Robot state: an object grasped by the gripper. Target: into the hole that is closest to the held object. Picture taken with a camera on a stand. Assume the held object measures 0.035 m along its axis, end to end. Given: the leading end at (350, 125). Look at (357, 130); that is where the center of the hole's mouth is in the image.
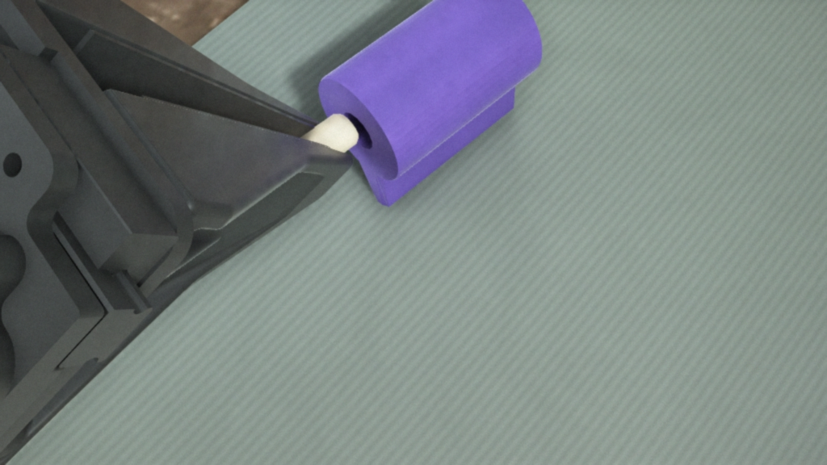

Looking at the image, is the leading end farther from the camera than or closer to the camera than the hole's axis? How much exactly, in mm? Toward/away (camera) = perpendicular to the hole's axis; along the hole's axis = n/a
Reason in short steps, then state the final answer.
Leading end at (350, 125), hole at (357, 130)
Gap along the axis ≈ 0.6 mm
Pushed straight in, it lands at (352, 124)
Its miss has a component of 0.2 px farther from the camera
Scale that way ≈ 1.51 px/mm
Offset = 0.2 / 1.51 = 0.1 mm
So: farther, 0.1 mm

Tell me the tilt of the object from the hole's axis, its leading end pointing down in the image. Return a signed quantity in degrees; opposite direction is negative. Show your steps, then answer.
Leading end at (350, 125)
10 mm back along its center line: (313, 151)
If it were straight, that would be at (314, 152)
The difference has a component of 0.7 px up in the image
At about 4.75 px/mm, that's 0.7 / 4.75 = 0.1 mm
Its rear end leans asin(0.1 / 10) = 1° that way, so its leading end points down in the image
So: 1
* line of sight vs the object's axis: 71 degrees
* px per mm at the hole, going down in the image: 4.7
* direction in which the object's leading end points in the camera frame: [0.75, -0.59, 0.30]
